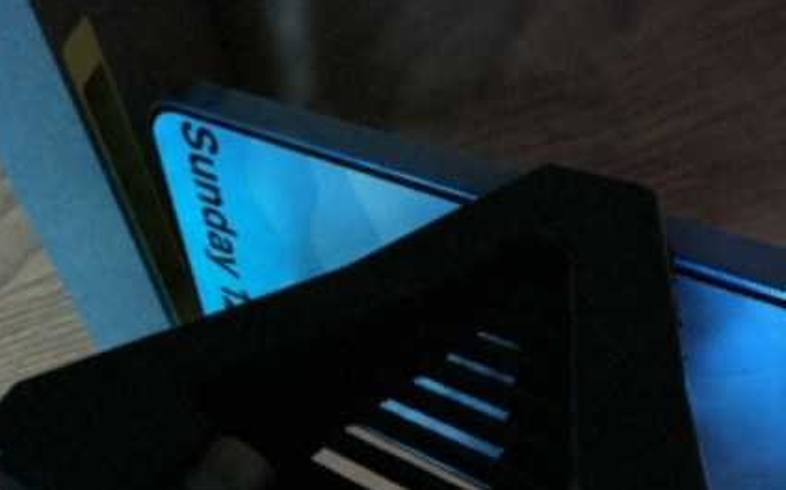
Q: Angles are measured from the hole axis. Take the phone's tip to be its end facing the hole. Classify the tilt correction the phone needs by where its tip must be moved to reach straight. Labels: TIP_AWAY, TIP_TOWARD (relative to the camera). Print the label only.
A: TIP_TOWARD
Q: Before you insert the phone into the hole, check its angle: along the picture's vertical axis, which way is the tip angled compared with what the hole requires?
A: Up
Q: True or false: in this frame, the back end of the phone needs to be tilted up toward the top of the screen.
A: True
